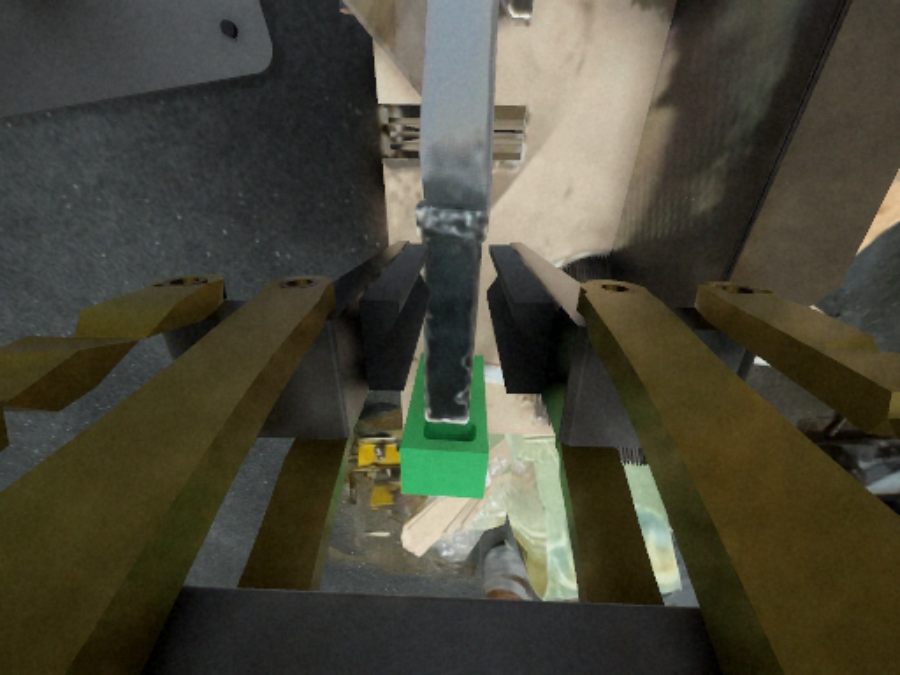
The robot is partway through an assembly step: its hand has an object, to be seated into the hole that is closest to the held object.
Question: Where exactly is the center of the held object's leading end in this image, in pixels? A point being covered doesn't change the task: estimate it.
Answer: [447, 419]
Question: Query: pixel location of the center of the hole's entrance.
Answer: [449, 430]
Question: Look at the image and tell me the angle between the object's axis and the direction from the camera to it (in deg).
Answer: 44°
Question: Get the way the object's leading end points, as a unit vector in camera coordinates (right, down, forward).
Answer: [-0.02, 0.85, 0.53]
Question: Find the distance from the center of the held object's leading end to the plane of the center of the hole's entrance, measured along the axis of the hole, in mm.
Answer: 10.9 mm
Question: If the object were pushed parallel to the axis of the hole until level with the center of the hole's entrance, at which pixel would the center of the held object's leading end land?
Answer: [446, 435]
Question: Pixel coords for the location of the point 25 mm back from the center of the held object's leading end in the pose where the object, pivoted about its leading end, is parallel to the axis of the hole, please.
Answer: [448, 379]
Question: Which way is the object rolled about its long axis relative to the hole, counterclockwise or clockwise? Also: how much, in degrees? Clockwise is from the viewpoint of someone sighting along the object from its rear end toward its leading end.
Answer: clockwise, 2°
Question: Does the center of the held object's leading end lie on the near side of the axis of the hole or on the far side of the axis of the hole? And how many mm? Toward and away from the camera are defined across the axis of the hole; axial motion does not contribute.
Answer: near side, 3.4 mm
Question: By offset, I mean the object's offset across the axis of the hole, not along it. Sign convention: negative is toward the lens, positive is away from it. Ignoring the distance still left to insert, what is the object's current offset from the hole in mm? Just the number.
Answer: -3.4
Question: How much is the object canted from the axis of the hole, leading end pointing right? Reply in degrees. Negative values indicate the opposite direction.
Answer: 1
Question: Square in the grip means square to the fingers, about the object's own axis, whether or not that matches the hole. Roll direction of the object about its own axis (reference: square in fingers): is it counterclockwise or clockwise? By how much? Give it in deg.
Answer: clockwise, 3°
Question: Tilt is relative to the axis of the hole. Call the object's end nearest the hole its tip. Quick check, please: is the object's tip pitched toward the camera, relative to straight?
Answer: No
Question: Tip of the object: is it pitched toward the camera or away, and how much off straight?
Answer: Away, 2°
